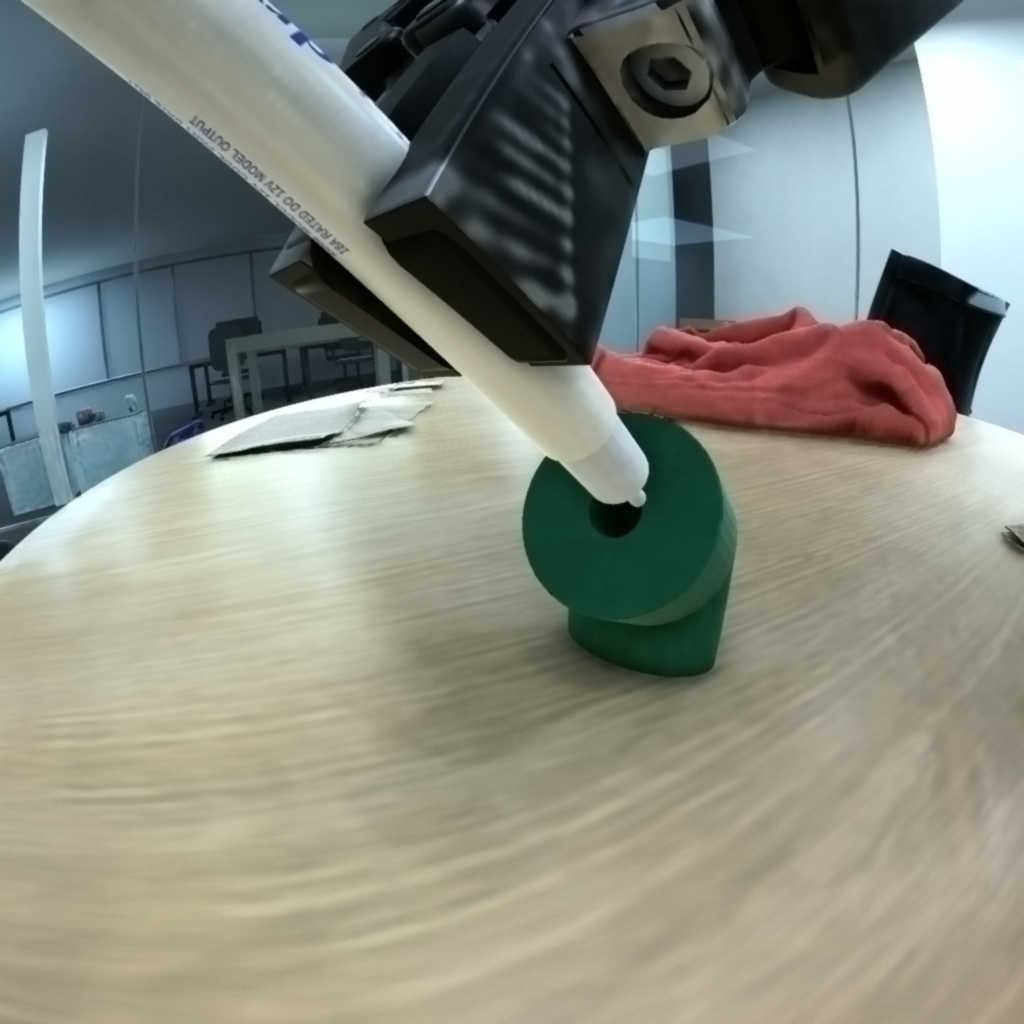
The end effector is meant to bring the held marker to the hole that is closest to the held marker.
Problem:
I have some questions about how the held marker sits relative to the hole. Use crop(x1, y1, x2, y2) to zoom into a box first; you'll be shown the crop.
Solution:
crop(470, 370, 740, 640)
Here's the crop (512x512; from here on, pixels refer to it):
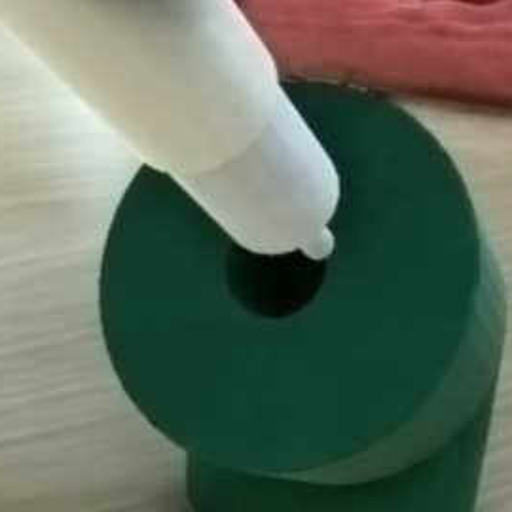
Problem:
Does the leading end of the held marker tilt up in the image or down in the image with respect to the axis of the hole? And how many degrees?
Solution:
8 degrees down
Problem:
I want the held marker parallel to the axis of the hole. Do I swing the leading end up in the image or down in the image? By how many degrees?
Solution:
8 degrees up
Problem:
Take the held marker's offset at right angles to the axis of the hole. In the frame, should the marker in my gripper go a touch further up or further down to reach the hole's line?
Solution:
up
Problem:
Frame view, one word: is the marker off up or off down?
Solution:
down
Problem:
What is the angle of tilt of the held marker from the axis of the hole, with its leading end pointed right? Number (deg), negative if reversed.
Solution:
1
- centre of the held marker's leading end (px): [322, 249]
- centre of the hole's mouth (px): [274, 265]
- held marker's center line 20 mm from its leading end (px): [230, 136]
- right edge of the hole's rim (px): [326, 257]
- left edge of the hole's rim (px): [225, 273]
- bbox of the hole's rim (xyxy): [225, 213, 325, 318]
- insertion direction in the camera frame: [0.51, 0.25, 0.82]
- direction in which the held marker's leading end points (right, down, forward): [0.52, 0.37, 0.77]
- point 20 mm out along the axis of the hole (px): [187, 200]
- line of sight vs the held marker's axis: 30 degrees
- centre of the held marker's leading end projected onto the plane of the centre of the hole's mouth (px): [345, 270]
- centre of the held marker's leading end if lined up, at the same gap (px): [247, 245]
